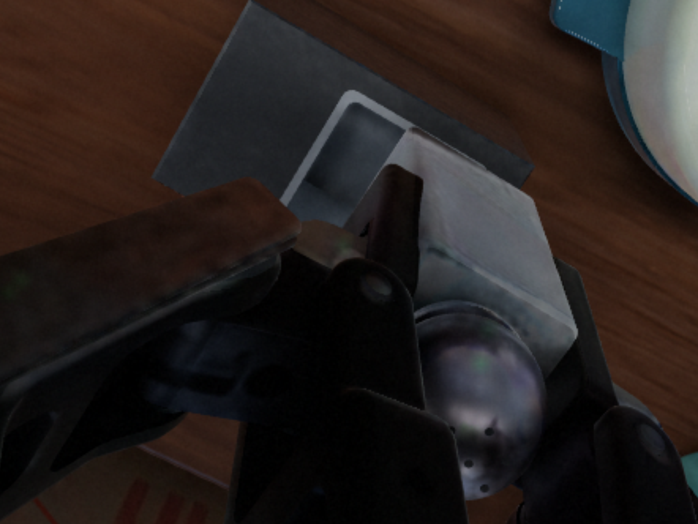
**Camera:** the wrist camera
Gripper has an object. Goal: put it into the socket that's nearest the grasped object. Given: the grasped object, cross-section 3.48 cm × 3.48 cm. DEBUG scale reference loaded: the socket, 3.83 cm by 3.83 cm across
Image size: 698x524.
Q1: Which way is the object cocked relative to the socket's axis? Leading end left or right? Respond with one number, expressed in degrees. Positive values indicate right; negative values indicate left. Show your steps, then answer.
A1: Leading end at [433, 220]
50 mm back along its center line: [449, 336]
If it were straight, that would be at [442, 339]
The difference has a component of 7.7 px right
At about 6.03 px/mm, that's 7.7 / 6.03 = 1.3 mm
Its back end leans asin(1.3 / 50) = 1° that way, so its leading end points left
=> -1
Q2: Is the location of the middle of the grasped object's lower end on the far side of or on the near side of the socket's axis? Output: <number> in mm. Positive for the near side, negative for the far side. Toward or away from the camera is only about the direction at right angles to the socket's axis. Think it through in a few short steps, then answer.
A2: Leading end at [433, 220], socket at [377, 195]
Gap along the axis ≈ 20.5 mm
Pushed straight in, it lands at [430, 189]
Its miss has a component of 7.9 px to the near side
Scale that way ≈ 3.59 px/mm
Offset = 7.9 / 3.59 = 2.2 mm
=> 2.2
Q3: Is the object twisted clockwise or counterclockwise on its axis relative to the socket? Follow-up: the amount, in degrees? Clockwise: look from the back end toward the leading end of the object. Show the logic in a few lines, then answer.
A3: Across its leading end, its midline runs from [370, 182] to [494, 256]
Matched to the socket, that would run from [369, 184] to [495, 255]
So it's rolled about 1° clockwise
=> clockwise, 1 degree
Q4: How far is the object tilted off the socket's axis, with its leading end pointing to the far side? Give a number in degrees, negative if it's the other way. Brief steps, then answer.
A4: Leading end at [433, 220]
50 mm back along its center line: [449, 336]
If it were straight, that would be at [442, 339]
The difference has a component of 3.1 px to the near side
At about 5.4 px/mm, that's 3.1 / 5.4 = 0.6 mm
Its back end leans asin(0.6 / 50) = 1° that way, so its leading end points to the far side
=> 1
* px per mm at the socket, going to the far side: 3.6
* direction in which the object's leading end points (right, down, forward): [-0.01, -0.22, 0.98]
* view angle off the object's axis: 23 degrees
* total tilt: 2 degrees
